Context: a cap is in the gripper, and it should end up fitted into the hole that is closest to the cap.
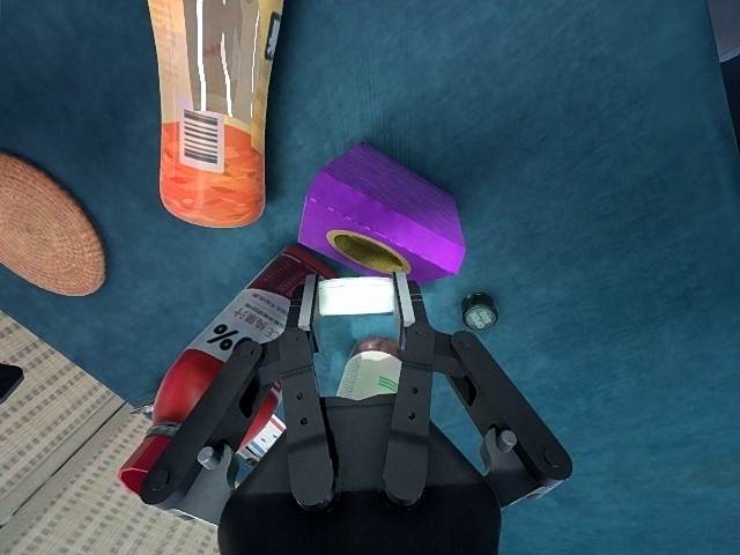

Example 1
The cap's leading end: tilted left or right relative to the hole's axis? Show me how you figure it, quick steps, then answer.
Leading end at (356, 281)
10 mm back along its center line: (357, 299)
If it were straight, that would be at (348, 297)
The difference has a component of 8.1 px right
At about 1.85 px/mm, that's 8.1 / 1.85 = 4.4 mm
Its rear end leans asin(4.4 / 10) = 26° that way, so its leading end points left
Answer: Left
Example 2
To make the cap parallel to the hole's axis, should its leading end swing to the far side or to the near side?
Far side
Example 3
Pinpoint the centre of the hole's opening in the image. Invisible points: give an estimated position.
(368, 254)
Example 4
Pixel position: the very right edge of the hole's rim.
(402, 269)
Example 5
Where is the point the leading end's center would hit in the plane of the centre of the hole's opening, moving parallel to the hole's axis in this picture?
(368, 254)
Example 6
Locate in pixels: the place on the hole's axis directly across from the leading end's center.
(356, 281)
